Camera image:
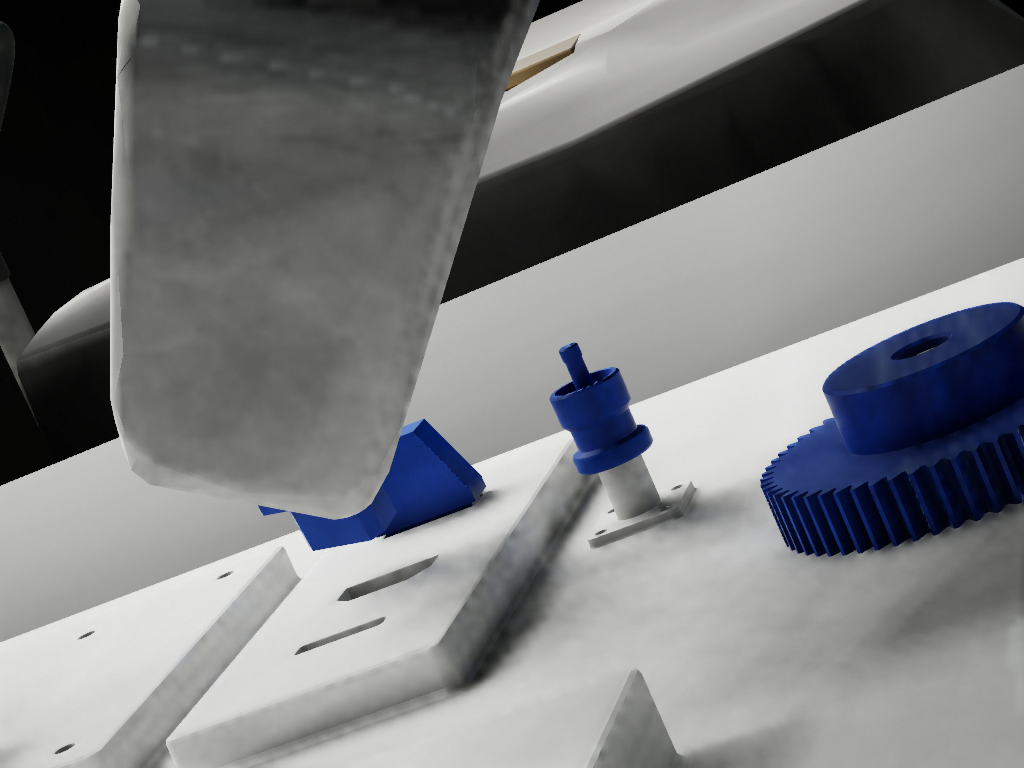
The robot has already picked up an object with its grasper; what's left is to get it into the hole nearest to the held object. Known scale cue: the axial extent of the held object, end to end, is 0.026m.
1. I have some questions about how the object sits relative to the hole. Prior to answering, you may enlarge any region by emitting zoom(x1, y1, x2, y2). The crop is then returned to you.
zoom(250, 460, 490, 700)
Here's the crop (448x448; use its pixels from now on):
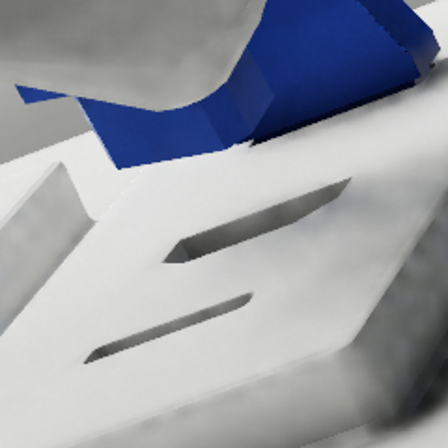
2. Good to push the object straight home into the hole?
No. Swing the object's upper end 4° right and 15° away from the camera, pivoting on its leading end. Move the object 2.4 mm right and 6.8 mm toward the camera. Then slide it straight in.
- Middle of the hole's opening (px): [255, 222]
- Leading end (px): [187, 134]
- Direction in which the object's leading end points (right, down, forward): [0.42, 0.81, 0.41]
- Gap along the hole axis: 9.1 mm
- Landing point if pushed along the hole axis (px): [226, 219]
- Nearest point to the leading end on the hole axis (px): [216, 136]
